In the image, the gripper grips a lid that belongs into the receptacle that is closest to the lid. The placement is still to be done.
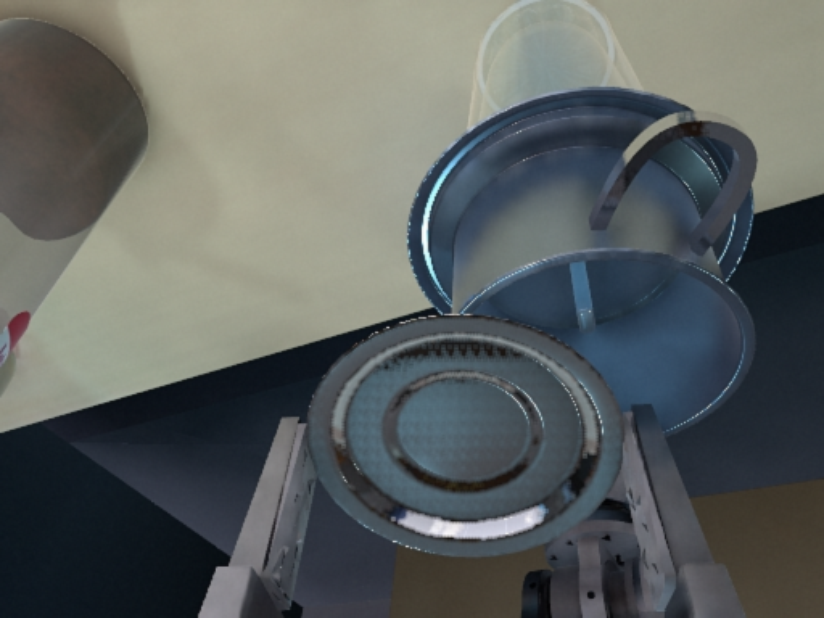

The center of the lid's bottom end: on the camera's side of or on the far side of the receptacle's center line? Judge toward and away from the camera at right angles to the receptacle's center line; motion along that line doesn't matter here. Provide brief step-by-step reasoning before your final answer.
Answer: Leading end at (462, 430), receptacle at (590, 367)
Gap along the axis ≈ 9.0 mm
Pushed straight in, it lands at (463, 400)
Its miss has a component of 29.0 px away from the camera
Scale that way ≈ 2.6 px/mm
Offset = 29.0 / 2.6 = 11.2 mm
Final answer: far side
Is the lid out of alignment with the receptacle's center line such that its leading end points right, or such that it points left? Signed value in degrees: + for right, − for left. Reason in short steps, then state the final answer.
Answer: Leading end at (462, 430)
10 mm back along its center line: (461, 459)
If it were straight, that would be at (461, 466)
The difference has a component of 1.5 px right
At about 4.31 px/mm, that's 1.5 / 4.31 = 0.3 mm
Its rear end leans asin(0.3 / 10) = 2° that way, so its leading end points left
Final answer: -2
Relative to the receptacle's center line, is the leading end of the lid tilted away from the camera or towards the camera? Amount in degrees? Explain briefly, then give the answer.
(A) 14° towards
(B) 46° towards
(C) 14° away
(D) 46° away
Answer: Leading end at (462, 430)
10 mm back along its center line: (461, 459)
If it were straight, that would be at (461, 466)
The difference has a component of 5.9 px towards the camera
At about 2.41 px/mm, that's 5.9 / 2.41 = 2.4 mm
Its rear end leans asin(2.4 / 10) = 14° that way, so its leading end points away from the camera
Final answer: C
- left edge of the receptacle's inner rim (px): (452, 372)
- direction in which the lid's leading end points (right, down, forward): [0.09, -0.49, 0.87]
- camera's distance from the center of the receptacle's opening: 15.1 cm
